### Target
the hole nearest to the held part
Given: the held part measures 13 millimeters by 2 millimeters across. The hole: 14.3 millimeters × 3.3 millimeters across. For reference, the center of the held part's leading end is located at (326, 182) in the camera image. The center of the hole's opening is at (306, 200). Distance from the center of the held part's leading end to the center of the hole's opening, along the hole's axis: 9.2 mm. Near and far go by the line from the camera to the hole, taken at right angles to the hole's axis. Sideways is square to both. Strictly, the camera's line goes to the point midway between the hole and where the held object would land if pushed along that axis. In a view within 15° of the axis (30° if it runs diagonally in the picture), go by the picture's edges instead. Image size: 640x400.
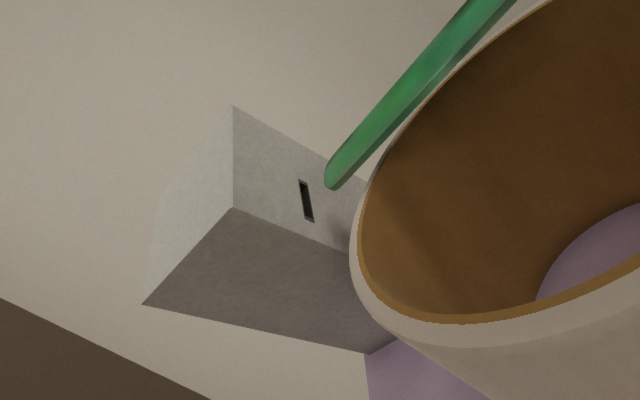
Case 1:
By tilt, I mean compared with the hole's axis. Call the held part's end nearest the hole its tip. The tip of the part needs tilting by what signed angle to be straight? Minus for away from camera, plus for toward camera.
+5°

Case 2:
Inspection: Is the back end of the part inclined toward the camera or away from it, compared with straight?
The back end is inclined 5° toward the camera.

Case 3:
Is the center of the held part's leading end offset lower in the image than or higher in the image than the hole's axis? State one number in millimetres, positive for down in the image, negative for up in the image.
+0.2

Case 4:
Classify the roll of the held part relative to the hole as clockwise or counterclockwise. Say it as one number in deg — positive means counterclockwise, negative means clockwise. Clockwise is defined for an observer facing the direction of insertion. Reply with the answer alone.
-7
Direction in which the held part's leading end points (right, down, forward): [-0.57, 0.61, 0.55]
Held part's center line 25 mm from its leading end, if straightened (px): (387, 124)
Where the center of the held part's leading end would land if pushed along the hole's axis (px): (307, 200)
